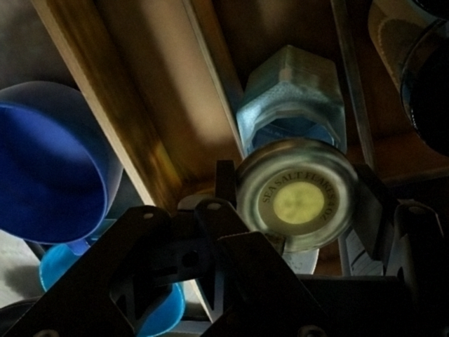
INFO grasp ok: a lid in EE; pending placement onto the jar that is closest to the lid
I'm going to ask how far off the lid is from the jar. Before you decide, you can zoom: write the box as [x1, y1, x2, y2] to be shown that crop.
[190, 80, 400, 290]
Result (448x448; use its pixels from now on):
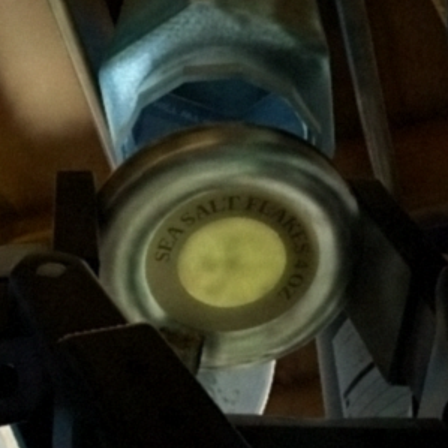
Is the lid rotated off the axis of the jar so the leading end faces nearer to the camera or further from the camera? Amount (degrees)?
Further, 3°
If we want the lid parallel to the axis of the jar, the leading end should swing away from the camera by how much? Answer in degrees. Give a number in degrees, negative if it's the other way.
-3
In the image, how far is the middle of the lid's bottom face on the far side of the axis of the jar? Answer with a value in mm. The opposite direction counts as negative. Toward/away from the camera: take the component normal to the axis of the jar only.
0.2
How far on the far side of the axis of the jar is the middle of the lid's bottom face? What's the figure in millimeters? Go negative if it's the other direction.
0.2
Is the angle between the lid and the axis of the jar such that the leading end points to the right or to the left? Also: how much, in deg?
Left, 10°
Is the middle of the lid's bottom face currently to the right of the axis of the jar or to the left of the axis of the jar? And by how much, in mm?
Right, 0.4 mm
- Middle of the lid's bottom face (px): (218, 245)
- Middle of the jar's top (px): (217, 164)
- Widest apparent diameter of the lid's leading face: 280 px
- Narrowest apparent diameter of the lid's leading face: 229 px
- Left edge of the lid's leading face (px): (80, 255)
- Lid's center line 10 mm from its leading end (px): (228, 277)
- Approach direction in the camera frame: [0.14, -0.55, 0.82]
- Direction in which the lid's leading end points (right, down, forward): [-0.02, -0.50, 0.87]
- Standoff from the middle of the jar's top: 27.4 mm
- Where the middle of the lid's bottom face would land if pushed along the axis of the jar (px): (219, 165)
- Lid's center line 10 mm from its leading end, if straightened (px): (218, 280)
